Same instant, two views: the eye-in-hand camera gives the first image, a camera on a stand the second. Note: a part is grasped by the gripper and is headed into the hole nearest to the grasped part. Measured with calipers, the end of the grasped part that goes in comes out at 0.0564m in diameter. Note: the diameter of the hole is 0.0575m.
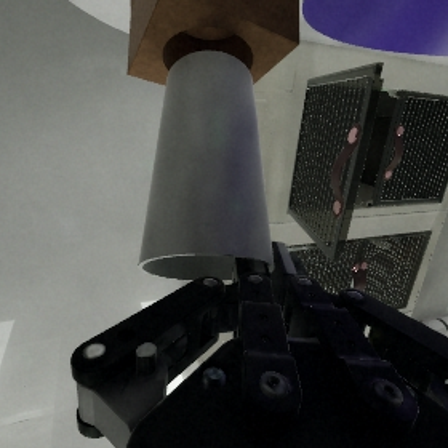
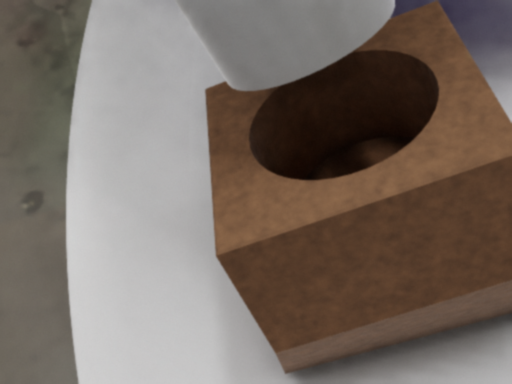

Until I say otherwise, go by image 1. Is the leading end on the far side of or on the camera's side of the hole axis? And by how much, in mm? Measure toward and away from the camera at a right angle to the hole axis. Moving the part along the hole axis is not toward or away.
Camera's side, 7.2 mm
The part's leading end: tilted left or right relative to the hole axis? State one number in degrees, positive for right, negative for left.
0
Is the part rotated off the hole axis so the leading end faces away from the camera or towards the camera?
Away
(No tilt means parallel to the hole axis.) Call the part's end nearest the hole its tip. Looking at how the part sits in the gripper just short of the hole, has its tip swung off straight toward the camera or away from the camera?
Its tip has swung 12° away from the camera.
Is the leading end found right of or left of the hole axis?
Right
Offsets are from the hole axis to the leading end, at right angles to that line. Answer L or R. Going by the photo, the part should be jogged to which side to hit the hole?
L
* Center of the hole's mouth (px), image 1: [208, 61]
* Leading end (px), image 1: [209, 87]
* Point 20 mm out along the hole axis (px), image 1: [207, 90]
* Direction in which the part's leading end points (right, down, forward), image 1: [0.01, -0.95, 0.32]
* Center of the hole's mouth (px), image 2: [340, 110]
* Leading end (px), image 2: [308, 39]
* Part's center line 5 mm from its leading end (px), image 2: [300, 23]
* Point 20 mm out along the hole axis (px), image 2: [319, 55]
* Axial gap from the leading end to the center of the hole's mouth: 21.8 mm
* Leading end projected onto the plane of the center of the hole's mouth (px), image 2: [330, 98]
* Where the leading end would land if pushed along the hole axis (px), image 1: [210, 53]
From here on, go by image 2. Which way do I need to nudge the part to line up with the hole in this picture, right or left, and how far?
Right, 1.3 mm
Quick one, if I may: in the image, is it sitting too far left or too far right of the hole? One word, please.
left
